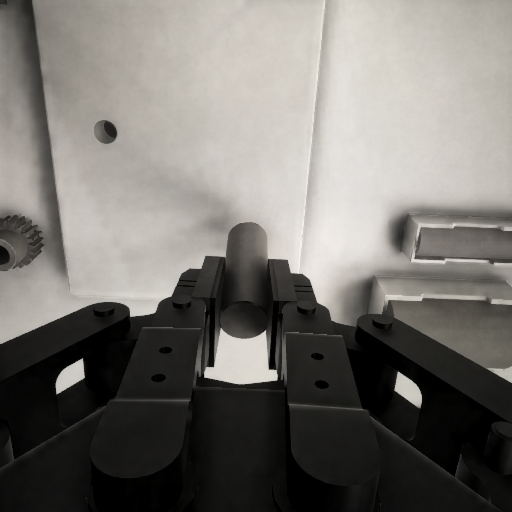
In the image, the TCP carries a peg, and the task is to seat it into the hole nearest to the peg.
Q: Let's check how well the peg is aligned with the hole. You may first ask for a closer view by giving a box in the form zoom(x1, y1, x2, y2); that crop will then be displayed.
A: zoom(150, 150, 320, 320)
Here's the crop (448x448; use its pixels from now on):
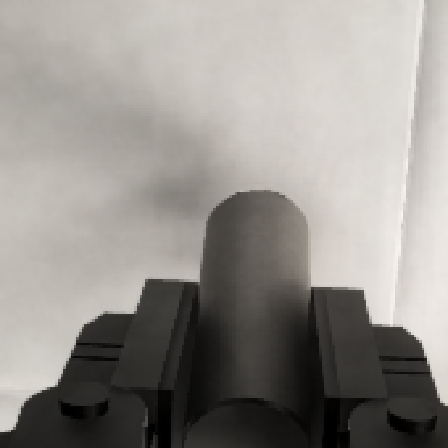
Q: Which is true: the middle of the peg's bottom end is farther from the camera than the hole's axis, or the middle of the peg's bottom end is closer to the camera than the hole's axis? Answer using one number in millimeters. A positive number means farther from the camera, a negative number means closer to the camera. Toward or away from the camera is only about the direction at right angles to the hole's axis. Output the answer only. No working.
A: -6
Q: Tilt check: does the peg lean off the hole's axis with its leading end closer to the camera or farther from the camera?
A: Closer
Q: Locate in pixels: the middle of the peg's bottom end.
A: [257, 234]
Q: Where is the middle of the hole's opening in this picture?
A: [257, 237]
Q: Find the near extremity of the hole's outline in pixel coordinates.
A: [258, 189]
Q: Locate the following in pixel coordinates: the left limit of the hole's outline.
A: [206, 236]
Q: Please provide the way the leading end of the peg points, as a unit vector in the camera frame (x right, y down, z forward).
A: [0.01, -0.56, 0.83]
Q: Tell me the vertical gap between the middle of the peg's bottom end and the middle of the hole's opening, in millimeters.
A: 14
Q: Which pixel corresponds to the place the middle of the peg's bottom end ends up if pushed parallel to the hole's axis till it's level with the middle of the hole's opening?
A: [258, 202]
